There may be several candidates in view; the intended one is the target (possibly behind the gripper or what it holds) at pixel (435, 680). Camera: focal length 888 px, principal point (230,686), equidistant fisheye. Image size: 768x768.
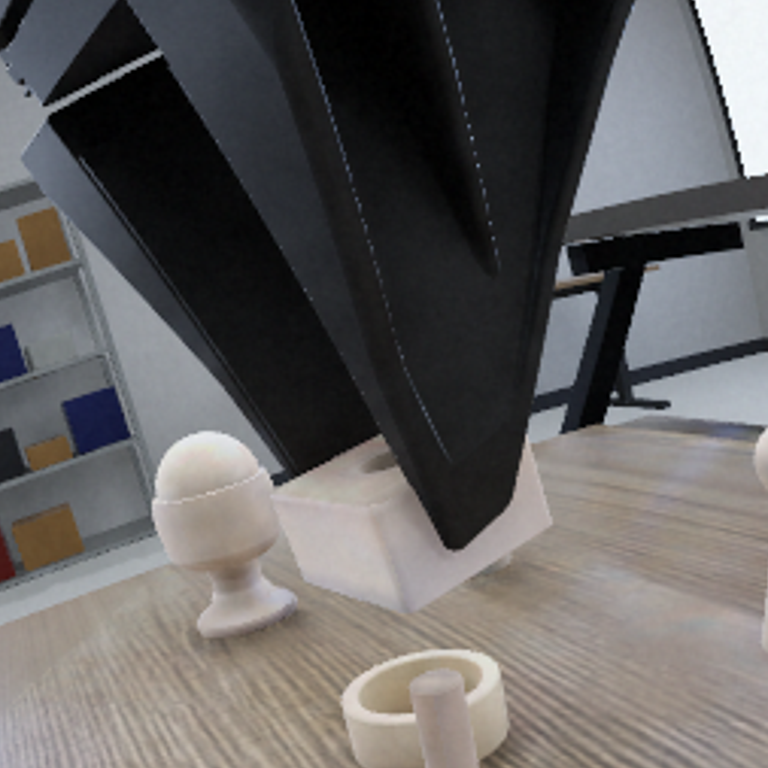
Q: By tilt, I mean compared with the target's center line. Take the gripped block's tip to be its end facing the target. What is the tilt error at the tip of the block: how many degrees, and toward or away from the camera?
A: 5° away from the camera

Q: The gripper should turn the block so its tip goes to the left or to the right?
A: So the tip goes to the left.

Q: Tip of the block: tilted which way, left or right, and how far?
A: 6° to the right

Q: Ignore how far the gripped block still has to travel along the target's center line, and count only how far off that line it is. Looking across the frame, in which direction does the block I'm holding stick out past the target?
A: To the right.
